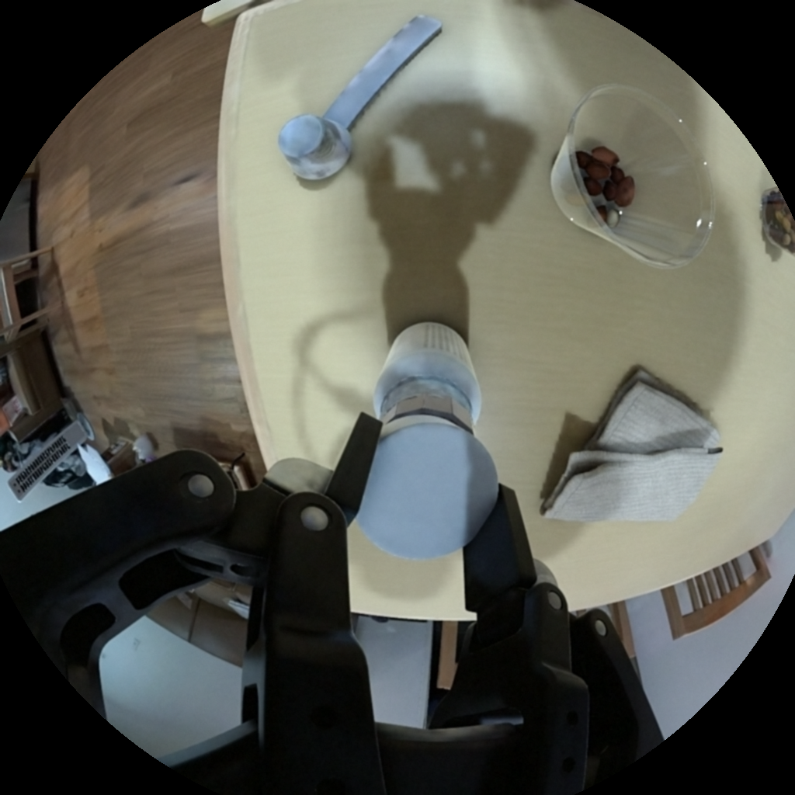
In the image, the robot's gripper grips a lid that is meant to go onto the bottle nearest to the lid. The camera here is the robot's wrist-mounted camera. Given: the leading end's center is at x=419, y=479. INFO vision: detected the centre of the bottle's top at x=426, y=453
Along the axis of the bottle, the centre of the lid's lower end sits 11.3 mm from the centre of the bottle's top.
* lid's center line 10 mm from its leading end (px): x=424, y=489
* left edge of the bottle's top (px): x=373, y=450
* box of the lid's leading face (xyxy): [353, 414, 480, 535]
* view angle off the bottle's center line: 39 degrees
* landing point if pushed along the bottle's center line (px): x=420, y=458

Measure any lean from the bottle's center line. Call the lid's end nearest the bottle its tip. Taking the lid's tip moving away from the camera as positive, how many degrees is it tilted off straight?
25°

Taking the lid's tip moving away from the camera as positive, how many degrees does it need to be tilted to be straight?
-25°

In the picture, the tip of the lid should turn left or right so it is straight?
right

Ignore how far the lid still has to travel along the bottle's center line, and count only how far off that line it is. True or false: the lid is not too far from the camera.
False

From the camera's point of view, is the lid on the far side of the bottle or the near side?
The far side
